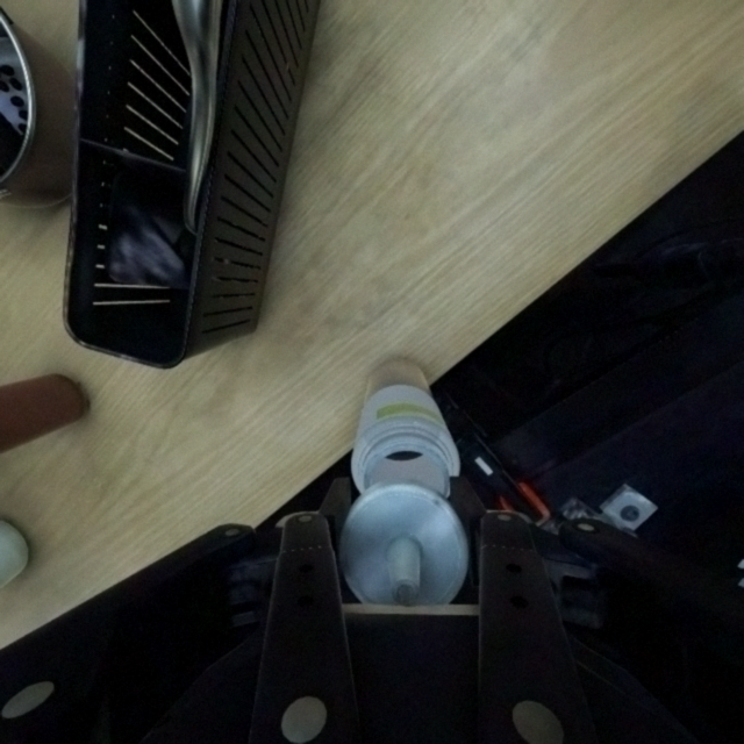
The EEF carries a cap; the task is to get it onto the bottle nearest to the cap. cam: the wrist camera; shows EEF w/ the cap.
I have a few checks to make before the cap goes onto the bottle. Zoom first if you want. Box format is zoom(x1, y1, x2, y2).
zoom(230, 360, 570, 700)
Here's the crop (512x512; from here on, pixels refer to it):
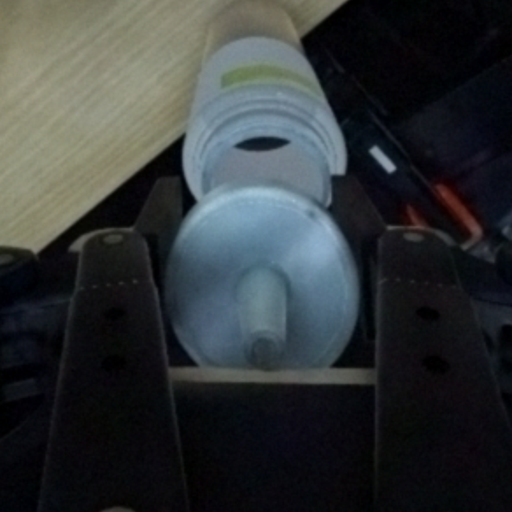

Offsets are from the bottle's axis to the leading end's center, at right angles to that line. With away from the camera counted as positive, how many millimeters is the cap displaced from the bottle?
4 mm

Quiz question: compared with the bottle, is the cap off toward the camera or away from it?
Away from it

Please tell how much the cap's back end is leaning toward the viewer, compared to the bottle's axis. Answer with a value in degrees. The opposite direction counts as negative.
20

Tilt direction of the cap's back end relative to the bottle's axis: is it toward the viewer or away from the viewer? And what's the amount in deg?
Toward, 20°
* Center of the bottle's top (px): (266, 188)
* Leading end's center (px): (259, 269)
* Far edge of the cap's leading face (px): (267, 366)
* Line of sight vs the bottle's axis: 32°
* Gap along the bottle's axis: 25 mm
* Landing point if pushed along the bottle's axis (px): (255, 203)
